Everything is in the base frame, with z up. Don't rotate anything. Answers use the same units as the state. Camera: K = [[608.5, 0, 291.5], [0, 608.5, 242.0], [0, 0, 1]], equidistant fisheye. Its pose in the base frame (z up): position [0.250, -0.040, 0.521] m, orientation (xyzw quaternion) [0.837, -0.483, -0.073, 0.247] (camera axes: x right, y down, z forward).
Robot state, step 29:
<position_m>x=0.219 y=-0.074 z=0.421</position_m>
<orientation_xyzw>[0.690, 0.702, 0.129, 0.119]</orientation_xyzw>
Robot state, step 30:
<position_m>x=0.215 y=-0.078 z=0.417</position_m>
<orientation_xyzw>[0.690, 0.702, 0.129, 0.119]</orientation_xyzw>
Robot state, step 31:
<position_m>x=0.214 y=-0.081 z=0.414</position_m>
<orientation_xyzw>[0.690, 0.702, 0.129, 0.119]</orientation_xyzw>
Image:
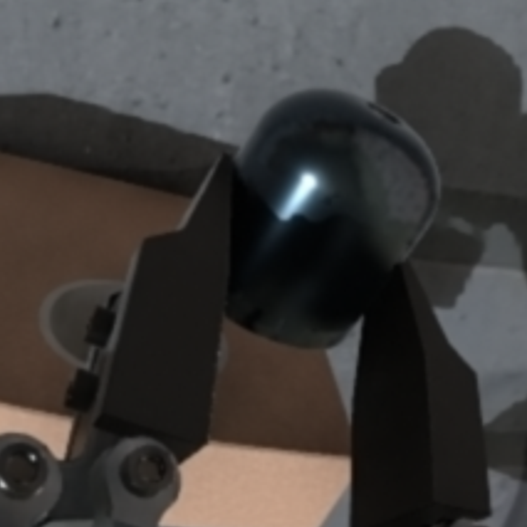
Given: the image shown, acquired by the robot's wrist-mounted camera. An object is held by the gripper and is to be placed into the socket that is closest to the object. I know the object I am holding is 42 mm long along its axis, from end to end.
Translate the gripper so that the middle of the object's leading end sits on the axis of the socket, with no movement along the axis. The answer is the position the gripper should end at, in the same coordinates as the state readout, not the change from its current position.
x=0.209 y=-0.059 z=0.408

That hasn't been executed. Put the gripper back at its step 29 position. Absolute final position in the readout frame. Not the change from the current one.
x=0.219 y=-0.074 z=0.421

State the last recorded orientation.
[0.690, 0.702, 0.129, 0.119]

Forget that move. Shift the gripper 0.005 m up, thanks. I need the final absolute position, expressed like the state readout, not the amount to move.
x=0.214 y=-0.081 z=0.419
